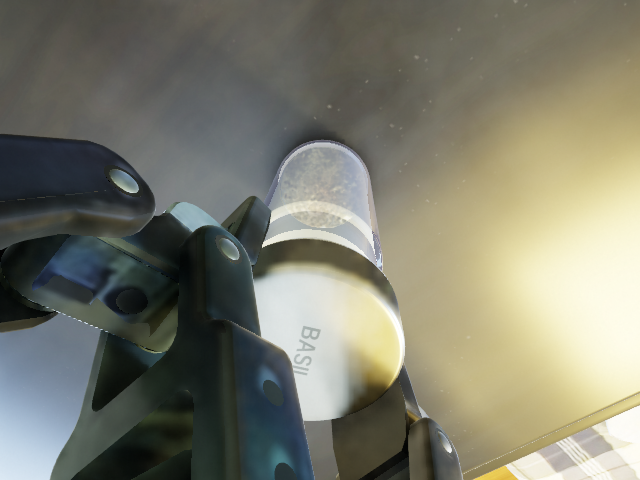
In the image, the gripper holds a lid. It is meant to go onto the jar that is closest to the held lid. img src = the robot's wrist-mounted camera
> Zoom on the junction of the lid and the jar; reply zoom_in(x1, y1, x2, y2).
zoom_in(110, 110, 440, 440)
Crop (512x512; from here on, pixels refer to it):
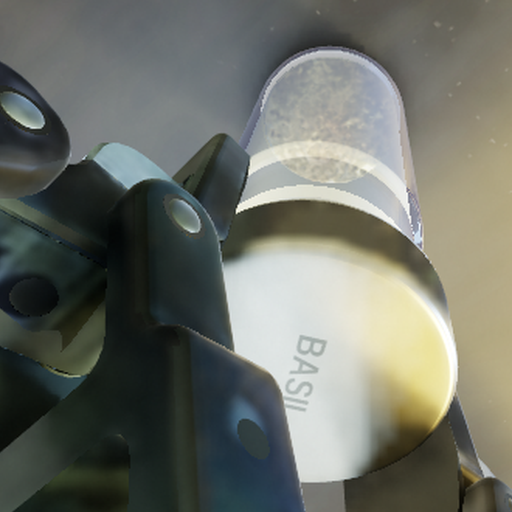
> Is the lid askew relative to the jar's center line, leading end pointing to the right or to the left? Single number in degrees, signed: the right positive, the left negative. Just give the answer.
0
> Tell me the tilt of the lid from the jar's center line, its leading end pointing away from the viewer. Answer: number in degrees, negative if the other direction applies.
+1
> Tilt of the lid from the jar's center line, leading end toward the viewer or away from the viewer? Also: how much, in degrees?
Away, 1°
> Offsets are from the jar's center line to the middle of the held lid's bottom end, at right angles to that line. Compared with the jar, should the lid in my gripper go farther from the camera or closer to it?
It should go farther from the camera.
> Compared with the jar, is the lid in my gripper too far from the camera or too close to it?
It's too close to the camera.
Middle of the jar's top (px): (313, 247)
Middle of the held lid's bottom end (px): (308, 319)
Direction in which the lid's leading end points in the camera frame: [0.05, -0.46, 0.89]
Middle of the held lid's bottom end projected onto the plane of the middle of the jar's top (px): (318, 238)
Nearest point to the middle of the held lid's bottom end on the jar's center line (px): (303, 329)
